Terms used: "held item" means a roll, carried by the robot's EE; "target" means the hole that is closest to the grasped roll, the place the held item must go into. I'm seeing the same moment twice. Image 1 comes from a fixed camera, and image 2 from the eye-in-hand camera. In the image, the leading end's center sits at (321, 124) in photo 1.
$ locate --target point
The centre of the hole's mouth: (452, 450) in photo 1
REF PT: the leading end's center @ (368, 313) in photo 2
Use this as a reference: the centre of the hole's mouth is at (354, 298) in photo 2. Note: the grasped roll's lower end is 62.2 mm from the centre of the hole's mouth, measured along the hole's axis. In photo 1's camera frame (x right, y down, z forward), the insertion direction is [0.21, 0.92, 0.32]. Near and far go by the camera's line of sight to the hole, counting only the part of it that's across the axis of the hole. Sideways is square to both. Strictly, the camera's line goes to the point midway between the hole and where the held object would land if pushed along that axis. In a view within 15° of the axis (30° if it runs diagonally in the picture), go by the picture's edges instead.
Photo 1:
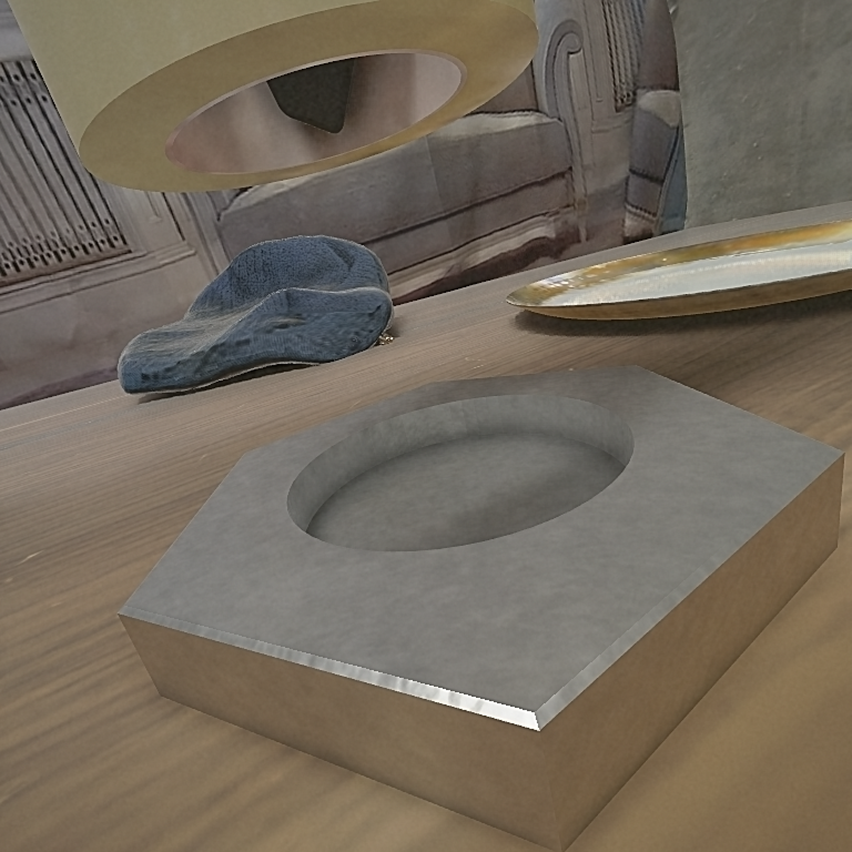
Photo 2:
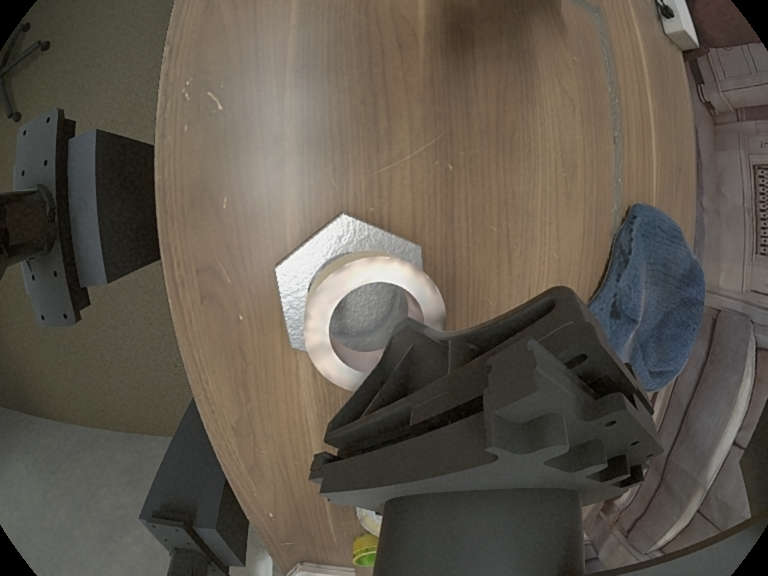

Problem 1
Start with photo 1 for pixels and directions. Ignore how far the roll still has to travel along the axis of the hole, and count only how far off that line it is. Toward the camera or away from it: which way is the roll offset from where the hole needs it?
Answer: Toward
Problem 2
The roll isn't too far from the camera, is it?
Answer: No, it isn't.
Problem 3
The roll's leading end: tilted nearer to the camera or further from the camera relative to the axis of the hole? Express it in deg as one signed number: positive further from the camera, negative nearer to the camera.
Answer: 0
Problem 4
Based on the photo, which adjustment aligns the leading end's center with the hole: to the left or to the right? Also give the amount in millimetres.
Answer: Right, 10.1 mm
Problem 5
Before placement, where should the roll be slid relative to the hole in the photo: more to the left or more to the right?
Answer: It should be slid more to the right.
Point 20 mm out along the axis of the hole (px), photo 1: (433, 359)
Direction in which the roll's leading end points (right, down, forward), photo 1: [0.26, 0.91, 0.33]
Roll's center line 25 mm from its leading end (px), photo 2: (377, 329)
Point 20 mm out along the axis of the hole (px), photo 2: (358, 307)
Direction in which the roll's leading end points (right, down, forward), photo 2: [-0.22, -0.22, 0.95]
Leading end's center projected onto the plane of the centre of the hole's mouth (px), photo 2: (354, 284)
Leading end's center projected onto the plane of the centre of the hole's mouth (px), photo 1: (407, 468)
